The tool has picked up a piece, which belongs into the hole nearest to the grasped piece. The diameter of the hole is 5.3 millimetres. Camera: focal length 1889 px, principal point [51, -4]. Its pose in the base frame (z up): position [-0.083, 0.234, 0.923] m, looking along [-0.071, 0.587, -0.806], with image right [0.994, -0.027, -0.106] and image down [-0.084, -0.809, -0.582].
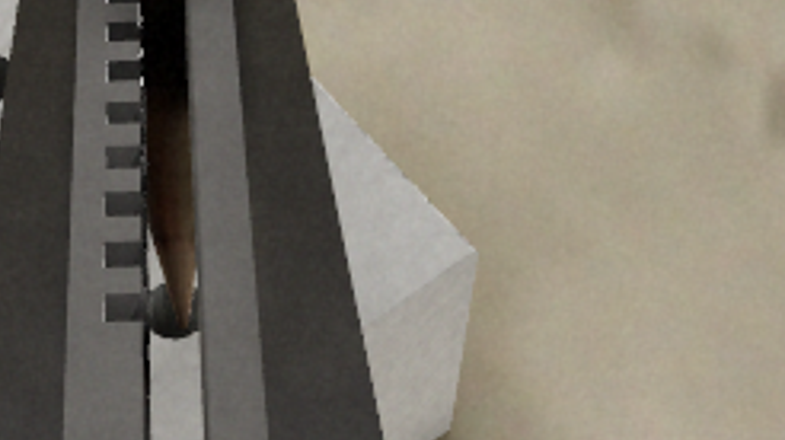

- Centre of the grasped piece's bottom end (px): [183, 325]
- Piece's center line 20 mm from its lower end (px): [171, 185]
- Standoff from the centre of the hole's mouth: 0.3 mm
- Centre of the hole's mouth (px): [174, 310]
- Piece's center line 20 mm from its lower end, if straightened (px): [170, 206]
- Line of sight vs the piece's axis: 31°
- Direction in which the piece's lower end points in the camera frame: [0.10, 0.65, 0.75]
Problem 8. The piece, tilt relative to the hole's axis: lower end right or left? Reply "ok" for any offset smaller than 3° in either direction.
ok
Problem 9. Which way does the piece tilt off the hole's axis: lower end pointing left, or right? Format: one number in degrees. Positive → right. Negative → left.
-1
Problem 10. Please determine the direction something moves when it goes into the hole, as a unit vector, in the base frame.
[0.00, 0.00, -1.00]
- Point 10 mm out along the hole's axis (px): [167, 253]
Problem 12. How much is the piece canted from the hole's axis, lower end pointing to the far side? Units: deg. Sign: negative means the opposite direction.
-5
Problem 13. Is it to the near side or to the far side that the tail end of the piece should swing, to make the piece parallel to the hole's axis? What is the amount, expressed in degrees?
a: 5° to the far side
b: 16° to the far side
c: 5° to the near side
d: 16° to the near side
c
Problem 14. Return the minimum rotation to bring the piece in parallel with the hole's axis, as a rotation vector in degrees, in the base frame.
[5, -1, 0]
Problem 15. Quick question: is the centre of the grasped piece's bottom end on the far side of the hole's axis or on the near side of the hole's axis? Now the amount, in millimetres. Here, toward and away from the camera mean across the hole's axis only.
1.6 mm to the near side
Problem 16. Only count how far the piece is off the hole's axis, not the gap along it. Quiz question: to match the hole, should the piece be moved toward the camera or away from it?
Away from it
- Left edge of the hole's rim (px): [142, 313]
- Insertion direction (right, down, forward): [0.11, 0.58, 0.81]
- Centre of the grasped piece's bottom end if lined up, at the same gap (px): [174, 308]
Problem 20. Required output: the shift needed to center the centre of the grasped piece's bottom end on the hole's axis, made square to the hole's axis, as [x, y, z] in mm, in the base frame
[-0.7, 1.6, 0.0]
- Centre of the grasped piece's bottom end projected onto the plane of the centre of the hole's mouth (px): [183, 326]
